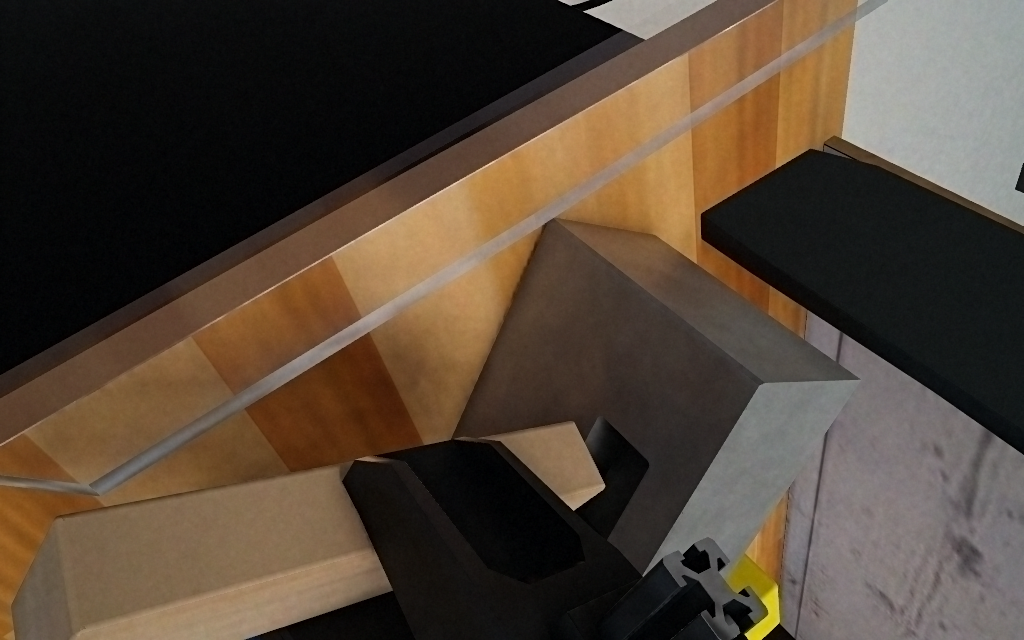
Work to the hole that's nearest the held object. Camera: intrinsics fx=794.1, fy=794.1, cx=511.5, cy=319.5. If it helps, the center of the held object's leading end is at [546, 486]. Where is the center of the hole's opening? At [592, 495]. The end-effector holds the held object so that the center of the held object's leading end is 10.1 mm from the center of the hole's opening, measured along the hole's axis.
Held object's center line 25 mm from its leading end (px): [448, 506]
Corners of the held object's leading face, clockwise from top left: [493, 486], [575, 418], [608, 486], [520, 549]
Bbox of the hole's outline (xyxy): [541, 413, 650, 576]
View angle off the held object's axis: 46°
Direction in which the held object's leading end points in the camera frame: [0.73, 0.00, 0.68]
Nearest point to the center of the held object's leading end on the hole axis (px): [558, 501]
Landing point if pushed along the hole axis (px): [581, 481]
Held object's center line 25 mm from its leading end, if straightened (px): [447, 501]
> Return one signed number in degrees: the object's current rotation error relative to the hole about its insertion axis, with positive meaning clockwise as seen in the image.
23
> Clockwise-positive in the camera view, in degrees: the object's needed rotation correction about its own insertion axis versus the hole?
-23°
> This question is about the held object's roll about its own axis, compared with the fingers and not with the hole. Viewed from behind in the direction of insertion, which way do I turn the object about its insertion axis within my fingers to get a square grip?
Anticlockwise
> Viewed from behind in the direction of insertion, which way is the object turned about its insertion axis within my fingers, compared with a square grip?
Clockwise
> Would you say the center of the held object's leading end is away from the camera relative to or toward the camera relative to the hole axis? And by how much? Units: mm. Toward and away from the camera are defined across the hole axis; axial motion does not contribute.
2.5 mm away
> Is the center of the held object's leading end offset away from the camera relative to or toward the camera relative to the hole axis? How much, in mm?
2.5 mm away
